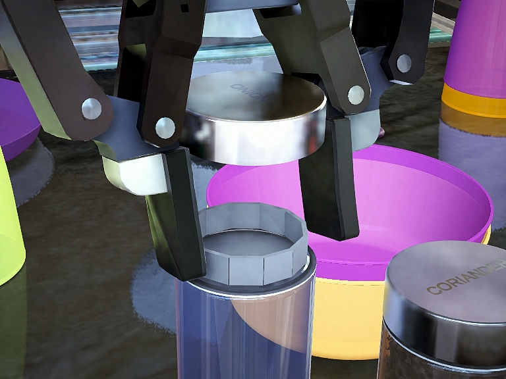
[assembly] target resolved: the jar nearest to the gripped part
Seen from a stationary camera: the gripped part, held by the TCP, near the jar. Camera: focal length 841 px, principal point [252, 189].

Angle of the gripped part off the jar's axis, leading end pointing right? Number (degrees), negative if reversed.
0
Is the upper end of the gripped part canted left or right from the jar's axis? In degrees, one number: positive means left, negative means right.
0
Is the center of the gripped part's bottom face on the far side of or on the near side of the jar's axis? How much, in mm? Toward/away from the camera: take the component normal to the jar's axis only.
3.6 mm to the far side
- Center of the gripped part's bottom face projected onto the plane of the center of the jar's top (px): [247, 222]
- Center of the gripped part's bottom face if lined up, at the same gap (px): [246, 139]
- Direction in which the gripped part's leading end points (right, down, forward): [-0.02, 0.90, 0.44]
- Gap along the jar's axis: 28.5 mm
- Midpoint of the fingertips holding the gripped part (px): [261, 259]
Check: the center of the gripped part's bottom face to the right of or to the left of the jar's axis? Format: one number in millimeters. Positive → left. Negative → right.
-0.6
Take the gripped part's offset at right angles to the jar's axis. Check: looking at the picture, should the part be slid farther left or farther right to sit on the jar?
Farther left
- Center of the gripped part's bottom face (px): [249, 134]
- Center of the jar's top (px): [245, 228]
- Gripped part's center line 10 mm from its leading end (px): [249, 102]
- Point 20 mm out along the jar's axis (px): [246, 166]
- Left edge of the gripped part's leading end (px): [173, 133]
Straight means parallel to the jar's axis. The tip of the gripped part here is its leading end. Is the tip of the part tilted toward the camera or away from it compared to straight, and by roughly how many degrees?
Away from the camera, 2°
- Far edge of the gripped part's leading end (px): [249, 108]
